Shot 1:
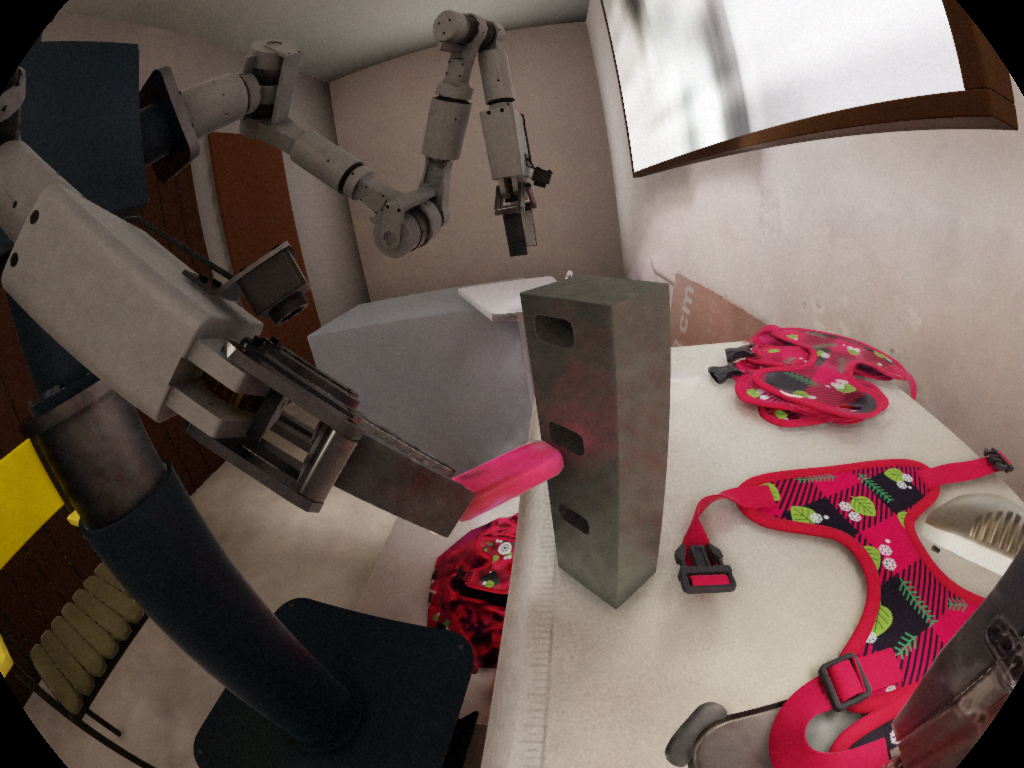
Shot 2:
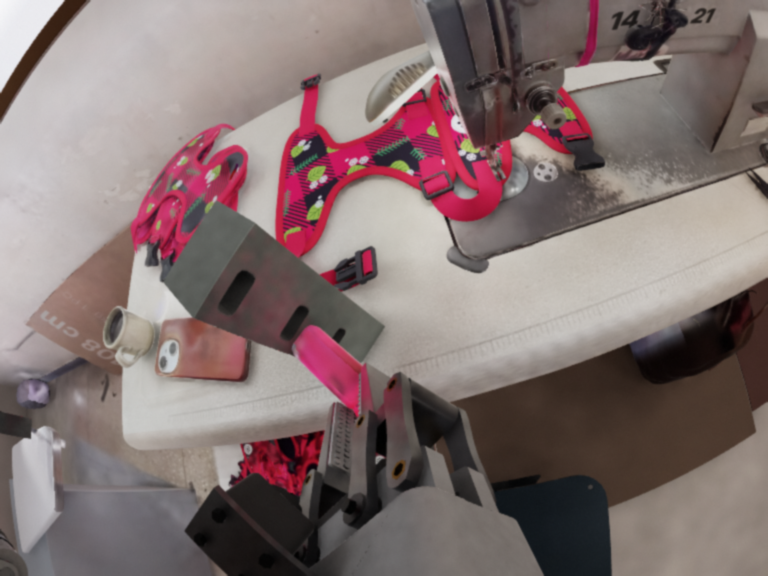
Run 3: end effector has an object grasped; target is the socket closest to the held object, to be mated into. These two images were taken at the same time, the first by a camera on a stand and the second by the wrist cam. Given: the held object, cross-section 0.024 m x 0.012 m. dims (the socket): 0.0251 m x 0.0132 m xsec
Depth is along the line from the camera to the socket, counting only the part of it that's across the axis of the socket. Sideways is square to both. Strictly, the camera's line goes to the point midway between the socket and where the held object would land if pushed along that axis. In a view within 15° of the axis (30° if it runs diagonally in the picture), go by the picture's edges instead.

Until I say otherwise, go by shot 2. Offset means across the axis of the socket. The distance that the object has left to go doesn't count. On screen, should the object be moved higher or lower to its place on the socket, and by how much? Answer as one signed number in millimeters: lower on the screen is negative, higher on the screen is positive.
+4 mm

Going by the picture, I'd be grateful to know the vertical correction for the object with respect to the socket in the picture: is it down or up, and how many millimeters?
Up, 4 mm

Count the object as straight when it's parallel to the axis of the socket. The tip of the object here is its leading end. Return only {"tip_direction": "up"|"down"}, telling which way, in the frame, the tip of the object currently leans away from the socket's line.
{"tip_direction": "up"}

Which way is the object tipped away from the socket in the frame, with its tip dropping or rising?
rising

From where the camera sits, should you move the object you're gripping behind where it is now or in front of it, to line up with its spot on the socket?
In front

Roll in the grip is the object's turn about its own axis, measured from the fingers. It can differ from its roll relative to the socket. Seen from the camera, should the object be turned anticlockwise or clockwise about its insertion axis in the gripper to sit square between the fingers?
Anticlockwise

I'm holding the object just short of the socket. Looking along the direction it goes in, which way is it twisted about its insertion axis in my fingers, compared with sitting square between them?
Clockwise

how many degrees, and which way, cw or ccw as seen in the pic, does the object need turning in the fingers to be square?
13° ccw
